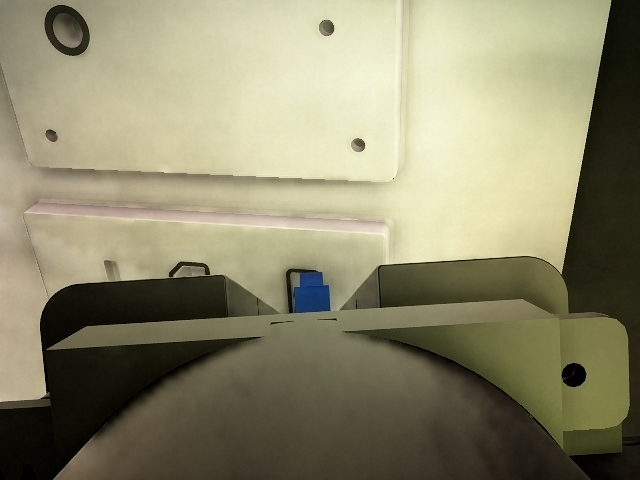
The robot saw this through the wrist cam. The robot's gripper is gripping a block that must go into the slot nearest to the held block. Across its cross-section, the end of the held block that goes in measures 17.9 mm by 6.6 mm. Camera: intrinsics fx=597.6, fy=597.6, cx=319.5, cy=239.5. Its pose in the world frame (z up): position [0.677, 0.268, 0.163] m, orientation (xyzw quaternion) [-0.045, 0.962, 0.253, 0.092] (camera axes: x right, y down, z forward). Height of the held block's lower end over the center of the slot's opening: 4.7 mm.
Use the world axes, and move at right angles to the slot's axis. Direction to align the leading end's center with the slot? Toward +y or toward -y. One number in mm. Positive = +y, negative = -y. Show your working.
Move to the right ≈ -1.7 mm, along [-0.96, 0.26, 0.00]
Move away from the viewer ≈ 5.6 mm, along [0.26, 0.96, 0.00]
y: -1.7 × 0.26 + 5.6 × 0.96 = 4.9 mm
So: 4.9
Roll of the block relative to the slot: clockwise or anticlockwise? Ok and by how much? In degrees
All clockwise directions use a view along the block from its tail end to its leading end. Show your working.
Across its leading end, its midline runs from (301, 298) to (323, 297)
Matched to the slot, that would run from (301, 298) to (323, 297)
So it's rolled about 0°
So: 0°
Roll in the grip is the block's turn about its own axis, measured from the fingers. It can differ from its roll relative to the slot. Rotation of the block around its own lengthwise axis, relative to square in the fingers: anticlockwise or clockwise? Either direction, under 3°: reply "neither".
neither
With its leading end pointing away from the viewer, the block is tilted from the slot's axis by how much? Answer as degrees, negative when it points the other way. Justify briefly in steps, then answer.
Leading end at (312, 298)
10 mm back along its center line: (313, 317)
If it were straight, that would be at (305, 318)
The difference has a component of 2.5 px toward the viewer
At about 2.8 px/mm, that's 2.5 / 2.8 = 0.9 mm
Its tail end leans asin(0.9 / 10) = 5° that way, so its leading end points away from the viewer
So: 5
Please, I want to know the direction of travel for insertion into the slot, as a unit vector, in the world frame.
[0.00, 0.00, -1.00]
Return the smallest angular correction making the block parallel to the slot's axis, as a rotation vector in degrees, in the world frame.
[-2, 14, 0]
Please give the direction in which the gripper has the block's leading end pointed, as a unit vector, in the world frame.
[0.24, 0.03, -0.97]
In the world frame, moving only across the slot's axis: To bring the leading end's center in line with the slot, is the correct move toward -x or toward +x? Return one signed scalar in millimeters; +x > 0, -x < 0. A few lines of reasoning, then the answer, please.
Move to the right ≈ -1.7 mm, along [-0.96, 0.26, 0.00]
Move away from the viewer ≈ 5.6 mm, along [0.26, 0.96, 0.00]
x: -1.7 × -0.96 + 5.6 × 0.26 = 3.1 mm
So: 3.1
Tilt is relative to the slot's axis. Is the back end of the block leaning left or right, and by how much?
Right, 13°
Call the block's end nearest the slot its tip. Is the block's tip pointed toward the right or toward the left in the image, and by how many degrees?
Toward the left, 13°
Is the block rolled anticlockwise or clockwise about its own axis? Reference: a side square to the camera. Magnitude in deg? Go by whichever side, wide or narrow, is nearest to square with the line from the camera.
Anticlockwise, 1°
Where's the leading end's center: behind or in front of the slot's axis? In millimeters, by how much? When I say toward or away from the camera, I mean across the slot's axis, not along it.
In front, 5.6 mm
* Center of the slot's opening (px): (305, 301)
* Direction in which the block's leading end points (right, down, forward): [-0.04, -0.47, 0.88]
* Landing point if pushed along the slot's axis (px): (315, 289)
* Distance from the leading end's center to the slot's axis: 5.9 mm
